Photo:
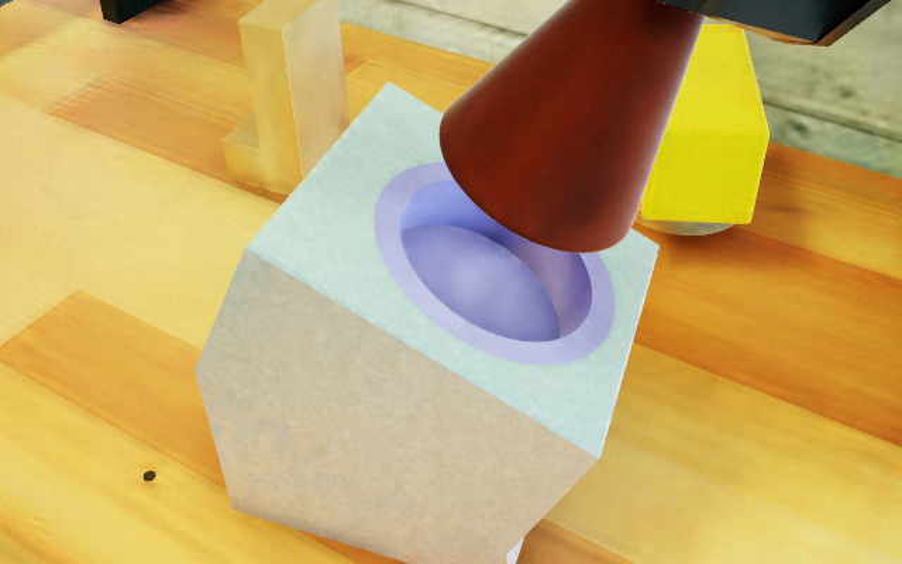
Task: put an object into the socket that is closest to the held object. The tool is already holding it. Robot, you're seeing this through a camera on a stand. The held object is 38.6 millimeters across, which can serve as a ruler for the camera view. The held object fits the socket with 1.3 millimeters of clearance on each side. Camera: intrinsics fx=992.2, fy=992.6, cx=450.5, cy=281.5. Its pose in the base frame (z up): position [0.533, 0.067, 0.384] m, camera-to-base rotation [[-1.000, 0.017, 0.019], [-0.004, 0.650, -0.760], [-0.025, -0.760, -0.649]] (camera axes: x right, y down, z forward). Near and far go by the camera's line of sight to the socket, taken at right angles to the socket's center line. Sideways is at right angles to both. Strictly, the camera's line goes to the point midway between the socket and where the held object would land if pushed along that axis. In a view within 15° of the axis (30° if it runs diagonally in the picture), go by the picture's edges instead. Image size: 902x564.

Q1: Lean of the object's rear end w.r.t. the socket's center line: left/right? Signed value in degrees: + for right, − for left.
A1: 0.5

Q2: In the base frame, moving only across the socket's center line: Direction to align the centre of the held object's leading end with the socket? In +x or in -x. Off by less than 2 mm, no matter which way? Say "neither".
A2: -x

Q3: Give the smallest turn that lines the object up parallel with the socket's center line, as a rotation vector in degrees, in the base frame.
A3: [1, 0, 0]

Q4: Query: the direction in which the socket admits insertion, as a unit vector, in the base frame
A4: [0.43, -0.08, -0.90]

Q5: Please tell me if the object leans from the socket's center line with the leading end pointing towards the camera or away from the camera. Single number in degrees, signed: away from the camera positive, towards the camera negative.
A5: 0.7

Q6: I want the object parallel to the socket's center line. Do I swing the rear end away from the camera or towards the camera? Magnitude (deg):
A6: Away, 0.7°

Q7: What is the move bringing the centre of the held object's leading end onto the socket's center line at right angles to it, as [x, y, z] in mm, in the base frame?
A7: [-3.1, -1.1, -1.4]

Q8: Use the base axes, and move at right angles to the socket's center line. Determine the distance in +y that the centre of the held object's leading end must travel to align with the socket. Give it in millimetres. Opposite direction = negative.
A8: -1.1

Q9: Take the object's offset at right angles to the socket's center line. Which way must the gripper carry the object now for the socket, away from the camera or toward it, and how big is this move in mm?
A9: Away from the camera, 2.2 mm.

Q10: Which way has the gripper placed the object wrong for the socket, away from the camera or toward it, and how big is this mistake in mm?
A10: Toward the camera, 2.2 mm.
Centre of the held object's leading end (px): (535, 173)
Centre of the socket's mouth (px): (498, 256)
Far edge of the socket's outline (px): (531, 205)
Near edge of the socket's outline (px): (459, 316)
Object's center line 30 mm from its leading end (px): (625, 40)
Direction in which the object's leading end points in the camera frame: [-0.41, 0.63, 0.66]
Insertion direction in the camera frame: [-0.41, 0.64, 0.65]
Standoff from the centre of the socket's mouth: 21.9 mm
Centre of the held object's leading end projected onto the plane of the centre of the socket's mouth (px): (482, 254)
